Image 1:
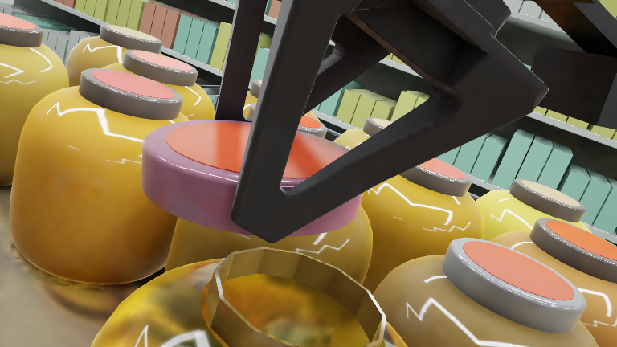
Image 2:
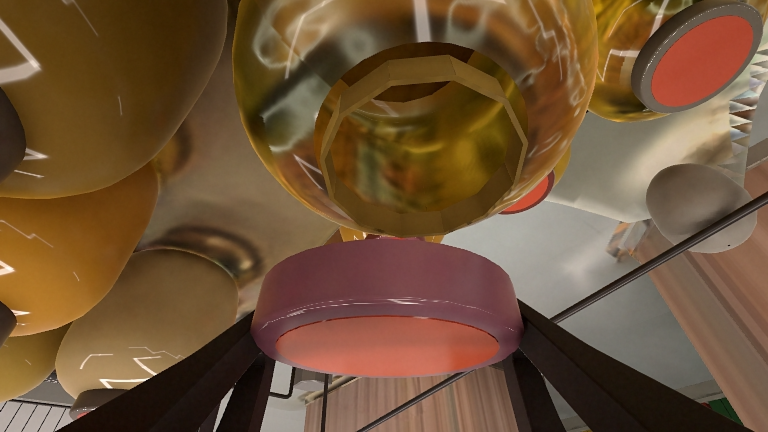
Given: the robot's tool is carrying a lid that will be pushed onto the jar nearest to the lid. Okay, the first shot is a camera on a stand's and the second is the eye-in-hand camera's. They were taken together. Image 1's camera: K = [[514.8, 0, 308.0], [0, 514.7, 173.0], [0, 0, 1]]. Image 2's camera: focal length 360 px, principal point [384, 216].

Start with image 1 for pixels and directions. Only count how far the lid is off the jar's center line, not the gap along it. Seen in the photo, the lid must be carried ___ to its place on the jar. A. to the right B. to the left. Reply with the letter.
A
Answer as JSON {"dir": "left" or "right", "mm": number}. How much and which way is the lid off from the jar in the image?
{"dir": "left", "mm": 27}
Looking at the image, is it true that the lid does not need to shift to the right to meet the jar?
No
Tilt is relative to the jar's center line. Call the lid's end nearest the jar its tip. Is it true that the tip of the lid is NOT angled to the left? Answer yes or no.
yes
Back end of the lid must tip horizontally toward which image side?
Right
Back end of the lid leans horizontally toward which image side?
Left
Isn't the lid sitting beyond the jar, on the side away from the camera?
Yes
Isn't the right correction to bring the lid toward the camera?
Yes
